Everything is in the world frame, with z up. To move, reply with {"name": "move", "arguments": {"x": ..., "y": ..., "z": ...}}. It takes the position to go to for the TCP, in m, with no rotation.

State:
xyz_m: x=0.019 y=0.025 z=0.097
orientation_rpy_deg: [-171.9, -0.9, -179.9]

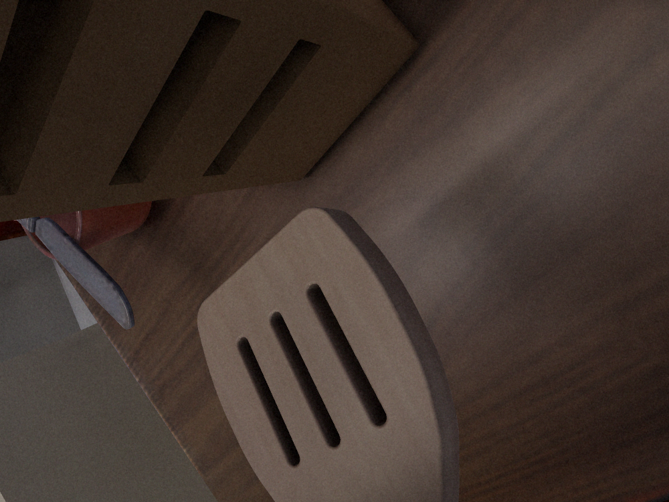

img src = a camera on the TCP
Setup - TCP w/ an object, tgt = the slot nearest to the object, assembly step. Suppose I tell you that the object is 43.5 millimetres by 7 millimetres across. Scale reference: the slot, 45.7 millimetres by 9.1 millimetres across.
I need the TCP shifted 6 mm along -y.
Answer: {"name": "move", "arguments": {"x": 0.019, "y": 0.019, "z": 0.097}}
